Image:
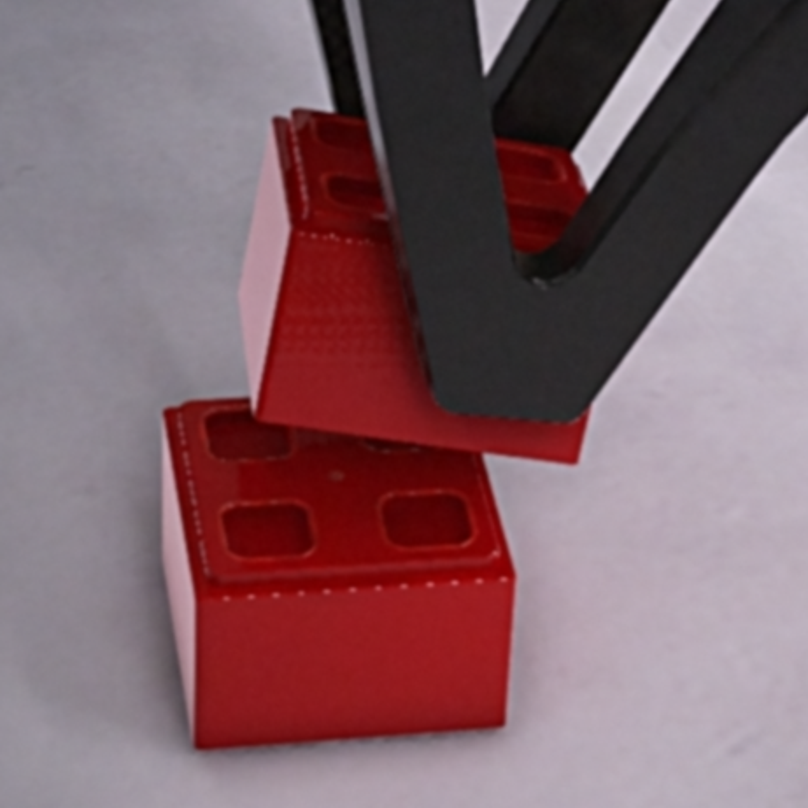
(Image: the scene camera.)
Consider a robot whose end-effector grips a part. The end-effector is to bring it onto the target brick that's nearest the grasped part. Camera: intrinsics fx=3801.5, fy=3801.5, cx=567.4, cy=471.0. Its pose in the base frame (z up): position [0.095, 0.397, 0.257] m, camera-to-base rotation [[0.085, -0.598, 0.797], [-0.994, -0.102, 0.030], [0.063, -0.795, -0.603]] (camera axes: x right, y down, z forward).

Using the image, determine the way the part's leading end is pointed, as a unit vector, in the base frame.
[-0.24, 0.13, -0.96]

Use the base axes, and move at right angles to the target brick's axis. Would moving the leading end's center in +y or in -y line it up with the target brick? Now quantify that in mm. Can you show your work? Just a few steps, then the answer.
Move right ≈ -6.2 mm, along [0.10, -0.99, 0.00]
Move away from the camera ≈ -2.0 mm, along [0.99, 0.10, 0.00]
y: -6.2 × -0.99 + -2.0 × 0.1 = 5.9 mm
Answer: +y, 5.9 mm

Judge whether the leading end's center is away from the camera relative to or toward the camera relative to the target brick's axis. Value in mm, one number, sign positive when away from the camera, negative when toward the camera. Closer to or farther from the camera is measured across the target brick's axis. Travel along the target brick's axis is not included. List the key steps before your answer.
Leading end at (403, 378), target brick at (336, 475)
Gap along the axis ≈ 10.6 mm
Pushed straight on, it lands at (399, 465)
Its miss has a component of 12.1 px away from the camera
Scale that way ≈ 6.16 px/mm
Offset = 12.1 / 6.16 = 2.0 mm
Answer: 2.0

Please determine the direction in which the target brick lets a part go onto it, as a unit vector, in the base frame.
[0.00, 0.00, -1.00]

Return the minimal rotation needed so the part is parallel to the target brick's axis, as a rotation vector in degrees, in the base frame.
[-7, -14, 0]

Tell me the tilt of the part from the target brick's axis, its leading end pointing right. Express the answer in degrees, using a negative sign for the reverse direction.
-9

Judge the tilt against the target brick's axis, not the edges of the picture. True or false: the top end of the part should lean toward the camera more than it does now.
True

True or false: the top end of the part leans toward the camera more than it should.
False

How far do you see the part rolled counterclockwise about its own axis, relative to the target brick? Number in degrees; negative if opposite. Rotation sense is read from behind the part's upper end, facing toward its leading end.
-5

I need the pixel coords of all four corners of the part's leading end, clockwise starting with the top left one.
(237, 293), (540, 338), (579, 467), (253, 421)

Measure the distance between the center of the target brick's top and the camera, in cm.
37.3 cm

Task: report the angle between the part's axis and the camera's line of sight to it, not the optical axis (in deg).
68 degrees

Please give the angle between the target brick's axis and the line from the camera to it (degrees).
53 degrees

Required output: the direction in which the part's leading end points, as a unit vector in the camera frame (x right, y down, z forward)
[-0.21, 0.90, 0.39]
